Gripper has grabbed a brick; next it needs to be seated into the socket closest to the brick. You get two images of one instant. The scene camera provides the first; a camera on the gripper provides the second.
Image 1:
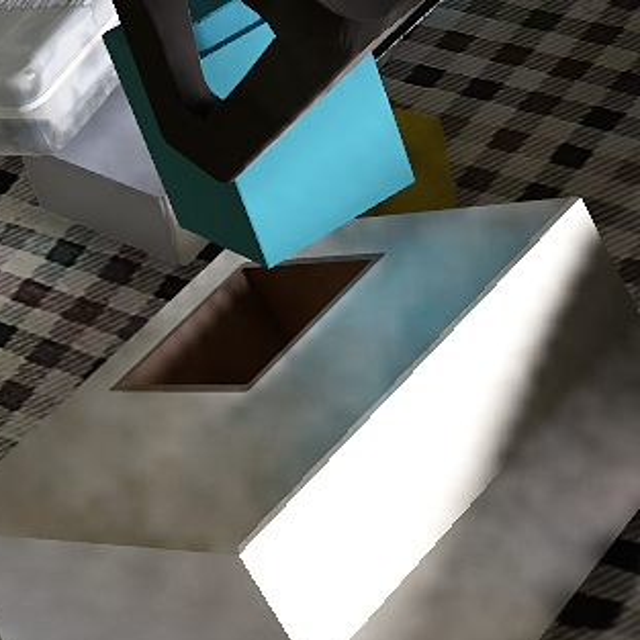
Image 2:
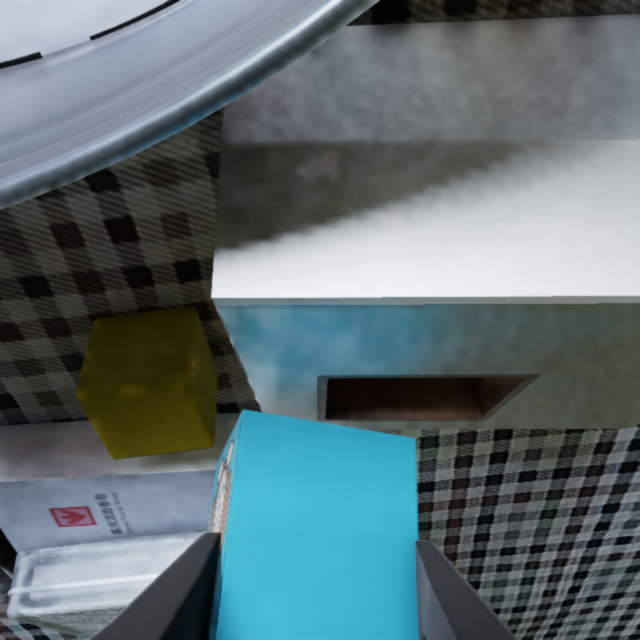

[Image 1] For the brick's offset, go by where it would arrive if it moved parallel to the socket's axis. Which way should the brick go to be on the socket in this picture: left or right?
left

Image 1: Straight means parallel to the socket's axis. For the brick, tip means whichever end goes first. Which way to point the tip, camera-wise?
Toward the camera.

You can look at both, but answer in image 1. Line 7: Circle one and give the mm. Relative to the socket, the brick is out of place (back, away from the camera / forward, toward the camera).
Back, away from the camera, 11.7 mm

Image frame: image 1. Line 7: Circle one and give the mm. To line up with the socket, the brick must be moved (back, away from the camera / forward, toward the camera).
Forward, toward the camera, 11.7 mm

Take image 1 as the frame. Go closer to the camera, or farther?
Closer.

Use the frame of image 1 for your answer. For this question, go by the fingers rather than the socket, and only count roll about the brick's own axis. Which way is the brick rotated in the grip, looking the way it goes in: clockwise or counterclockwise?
clockwise

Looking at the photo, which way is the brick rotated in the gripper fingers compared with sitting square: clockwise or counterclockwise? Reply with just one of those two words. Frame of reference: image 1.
clockwise

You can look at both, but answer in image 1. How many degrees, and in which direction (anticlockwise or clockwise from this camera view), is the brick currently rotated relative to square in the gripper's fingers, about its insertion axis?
14.8°, clockwise

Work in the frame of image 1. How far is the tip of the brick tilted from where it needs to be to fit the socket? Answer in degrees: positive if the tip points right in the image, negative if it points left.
-8.8°

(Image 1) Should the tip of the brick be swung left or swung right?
It should be swung right.

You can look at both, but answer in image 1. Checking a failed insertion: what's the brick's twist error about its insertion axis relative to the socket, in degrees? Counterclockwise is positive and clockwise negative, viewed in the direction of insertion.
-15.4°

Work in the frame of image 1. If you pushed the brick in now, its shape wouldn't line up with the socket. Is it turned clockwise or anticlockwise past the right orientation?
It's turned clockwise past it.
